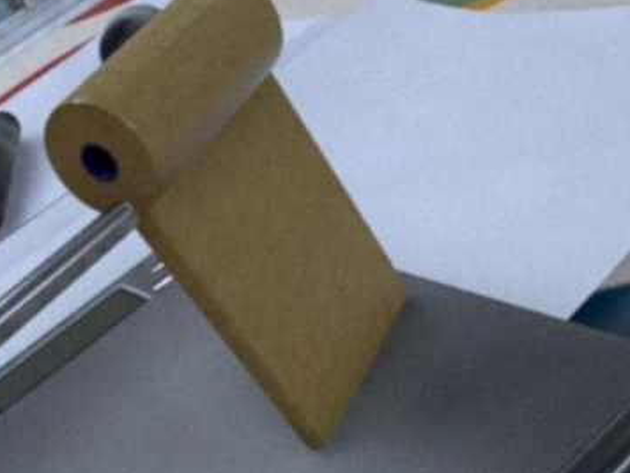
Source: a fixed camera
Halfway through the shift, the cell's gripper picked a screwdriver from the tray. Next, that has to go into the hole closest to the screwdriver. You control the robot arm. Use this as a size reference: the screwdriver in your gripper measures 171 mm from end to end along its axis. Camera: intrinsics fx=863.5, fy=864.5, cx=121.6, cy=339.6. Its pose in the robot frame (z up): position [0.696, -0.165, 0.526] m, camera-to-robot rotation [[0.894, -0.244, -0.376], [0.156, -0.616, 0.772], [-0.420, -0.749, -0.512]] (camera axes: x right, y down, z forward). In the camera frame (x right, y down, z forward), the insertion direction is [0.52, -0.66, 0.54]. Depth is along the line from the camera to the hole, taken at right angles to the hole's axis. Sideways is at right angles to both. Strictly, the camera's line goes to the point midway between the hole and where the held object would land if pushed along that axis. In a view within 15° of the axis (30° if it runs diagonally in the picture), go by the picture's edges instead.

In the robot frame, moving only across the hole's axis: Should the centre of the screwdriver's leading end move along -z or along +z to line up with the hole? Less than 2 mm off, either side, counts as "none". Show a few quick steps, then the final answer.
Move right ≈ -7.3 mm, along [0.44, -0.21, -0.88]
Move to the far side ≈ -0.5 mm, along [-0.79, 0.37, -0.48]
z: -7.3 × -0.88 + -0.5 × -0.48 = 6.7 mm
=> +z

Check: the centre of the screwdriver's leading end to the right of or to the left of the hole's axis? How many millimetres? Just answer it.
7.3 mm right

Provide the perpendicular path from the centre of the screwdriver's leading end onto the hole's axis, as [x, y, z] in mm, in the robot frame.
[-2.8, 1.3, 6.7]

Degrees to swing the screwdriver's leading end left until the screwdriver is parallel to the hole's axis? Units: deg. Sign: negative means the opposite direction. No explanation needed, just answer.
6

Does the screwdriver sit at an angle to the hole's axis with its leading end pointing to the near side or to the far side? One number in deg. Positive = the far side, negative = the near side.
1

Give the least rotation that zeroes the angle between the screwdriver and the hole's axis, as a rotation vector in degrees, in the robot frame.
[5, -2, 2]

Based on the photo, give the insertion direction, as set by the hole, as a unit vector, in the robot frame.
[0.43, 0.90, 0.00]
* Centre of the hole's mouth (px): [99, 163]
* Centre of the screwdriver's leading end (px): [128, 212]
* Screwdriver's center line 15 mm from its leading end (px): [58, 272]
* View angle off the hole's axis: 50°
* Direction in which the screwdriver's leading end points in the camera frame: [0.59, -0.58, 0.57]
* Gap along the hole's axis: 2.1 mm
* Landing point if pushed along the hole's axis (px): [136, 203]
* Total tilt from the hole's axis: 6°
